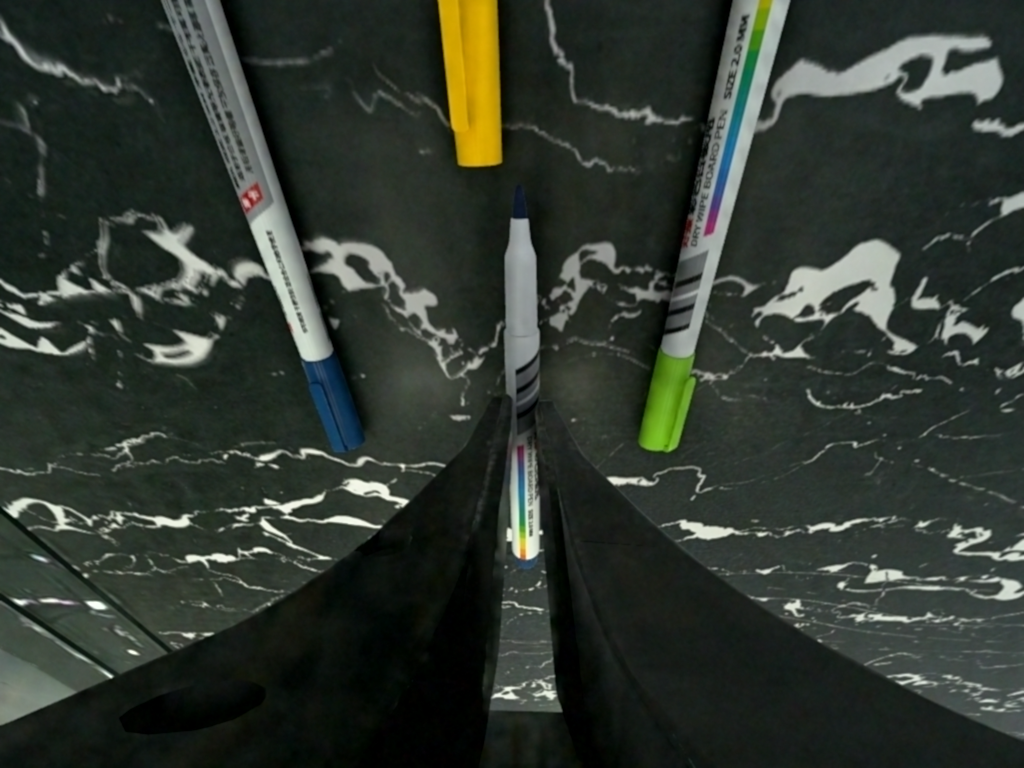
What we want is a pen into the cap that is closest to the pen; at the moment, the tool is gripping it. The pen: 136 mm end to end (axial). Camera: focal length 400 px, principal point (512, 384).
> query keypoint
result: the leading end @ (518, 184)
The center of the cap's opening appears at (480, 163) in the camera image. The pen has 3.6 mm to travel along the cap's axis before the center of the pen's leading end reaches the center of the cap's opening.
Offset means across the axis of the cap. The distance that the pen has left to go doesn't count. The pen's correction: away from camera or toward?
Away from the camera.
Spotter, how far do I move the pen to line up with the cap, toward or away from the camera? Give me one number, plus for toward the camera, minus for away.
-9.5 mm
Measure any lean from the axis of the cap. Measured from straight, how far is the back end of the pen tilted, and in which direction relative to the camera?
6°, toward the camera
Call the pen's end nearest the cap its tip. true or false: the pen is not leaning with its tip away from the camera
false
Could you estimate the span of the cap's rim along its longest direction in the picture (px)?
37
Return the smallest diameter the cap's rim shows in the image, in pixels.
5
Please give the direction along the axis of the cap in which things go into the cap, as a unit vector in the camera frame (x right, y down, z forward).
[-0.03, -0.81, -0.58]
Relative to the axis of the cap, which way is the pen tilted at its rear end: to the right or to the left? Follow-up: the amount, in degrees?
0 degrees
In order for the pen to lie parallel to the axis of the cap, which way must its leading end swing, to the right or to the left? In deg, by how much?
0 degrees
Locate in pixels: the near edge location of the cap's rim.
(479, 165)
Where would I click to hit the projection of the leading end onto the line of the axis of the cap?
(481, 179)
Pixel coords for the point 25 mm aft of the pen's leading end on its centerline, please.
(520, 288)
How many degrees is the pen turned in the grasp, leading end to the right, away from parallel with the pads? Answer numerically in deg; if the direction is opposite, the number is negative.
0
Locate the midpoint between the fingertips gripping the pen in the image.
(522, 391)
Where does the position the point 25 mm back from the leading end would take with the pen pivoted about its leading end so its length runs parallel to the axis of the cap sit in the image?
(521, 285)
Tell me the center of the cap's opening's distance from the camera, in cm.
11.4 cm
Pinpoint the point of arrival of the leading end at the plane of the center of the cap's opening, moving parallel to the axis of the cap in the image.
(518, 166)
